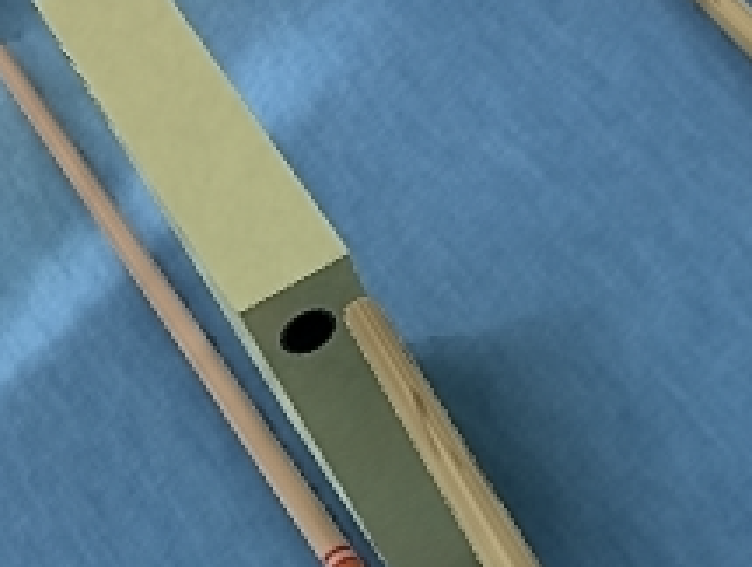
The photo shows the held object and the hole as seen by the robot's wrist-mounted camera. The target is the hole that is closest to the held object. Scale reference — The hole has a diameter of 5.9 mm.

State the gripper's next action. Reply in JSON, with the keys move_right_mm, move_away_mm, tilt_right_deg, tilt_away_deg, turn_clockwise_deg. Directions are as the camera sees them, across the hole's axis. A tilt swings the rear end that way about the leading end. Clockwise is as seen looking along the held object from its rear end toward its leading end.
{"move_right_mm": -6.1, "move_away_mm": 9.0, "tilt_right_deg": 4, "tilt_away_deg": 2, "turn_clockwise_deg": 0}
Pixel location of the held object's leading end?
(359, 308)
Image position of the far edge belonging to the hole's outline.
(318, 345)
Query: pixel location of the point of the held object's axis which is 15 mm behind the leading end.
(420, 411)
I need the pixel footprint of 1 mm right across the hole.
8.8
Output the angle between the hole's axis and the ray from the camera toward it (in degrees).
52
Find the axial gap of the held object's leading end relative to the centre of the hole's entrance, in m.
0.0078
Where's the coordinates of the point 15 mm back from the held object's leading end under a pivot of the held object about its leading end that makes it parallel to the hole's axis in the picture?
(428, 408)
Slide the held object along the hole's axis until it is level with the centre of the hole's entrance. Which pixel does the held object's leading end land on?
(324, 258)
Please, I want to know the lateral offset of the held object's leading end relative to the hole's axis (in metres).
0.0109
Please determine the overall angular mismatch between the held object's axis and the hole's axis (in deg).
4
